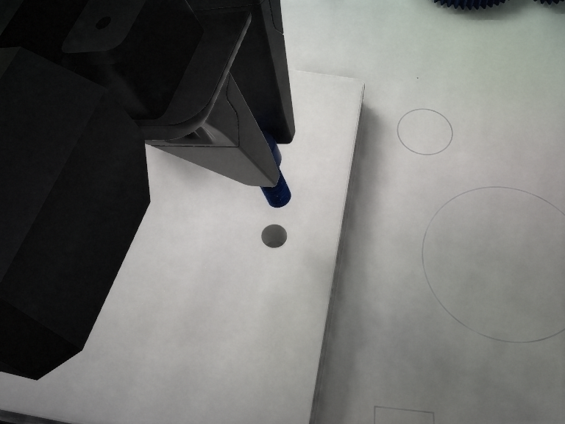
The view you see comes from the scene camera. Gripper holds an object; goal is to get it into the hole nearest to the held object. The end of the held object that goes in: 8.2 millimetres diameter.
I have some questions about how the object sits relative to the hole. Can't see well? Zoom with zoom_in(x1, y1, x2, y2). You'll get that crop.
zoom_in(250, 170, 350, 270)
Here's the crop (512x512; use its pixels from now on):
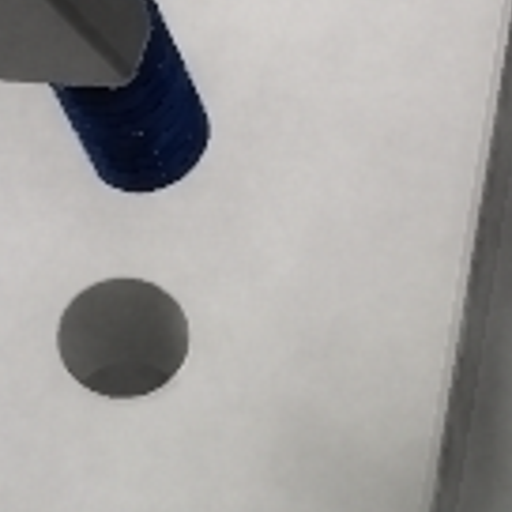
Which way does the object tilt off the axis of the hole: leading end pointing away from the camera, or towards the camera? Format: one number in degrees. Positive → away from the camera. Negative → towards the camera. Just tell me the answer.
-6.5
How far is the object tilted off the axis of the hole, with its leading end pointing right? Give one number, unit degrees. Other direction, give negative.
+13.5
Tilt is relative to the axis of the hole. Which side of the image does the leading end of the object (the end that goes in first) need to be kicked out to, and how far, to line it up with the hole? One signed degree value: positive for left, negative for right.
13.5°
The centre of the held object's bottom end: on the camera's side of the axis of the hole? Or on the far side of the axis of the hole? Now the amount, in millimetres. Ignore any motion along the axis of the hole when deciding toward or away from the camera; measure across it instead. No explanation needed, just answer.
4.5 mm to the far side
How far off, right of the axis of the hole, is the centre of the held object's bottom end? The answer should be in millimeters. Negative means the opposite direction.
+2.5
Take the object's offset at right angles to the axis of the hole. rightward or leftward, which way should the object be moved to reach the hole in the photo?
leftward
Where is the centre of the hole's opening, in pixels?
(123, 337)
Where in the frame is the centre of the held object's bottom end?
(151, 142)
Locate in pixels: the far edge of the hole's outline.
(121, 278)
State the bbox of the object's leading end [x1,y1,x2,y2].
[91, 89, 211, 196]
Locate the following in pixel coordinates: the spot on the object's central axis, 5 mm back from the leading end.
(131, 100)
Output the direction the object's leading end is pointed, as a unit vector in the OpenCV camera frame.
[0.25, 0.52, 0.81]
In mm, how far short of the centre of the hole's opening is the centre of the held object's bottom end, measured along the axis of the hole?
20.1 mm
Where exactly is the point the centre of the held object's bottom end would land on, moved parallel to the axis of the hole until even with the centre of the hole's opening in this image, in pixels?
(156, 277)
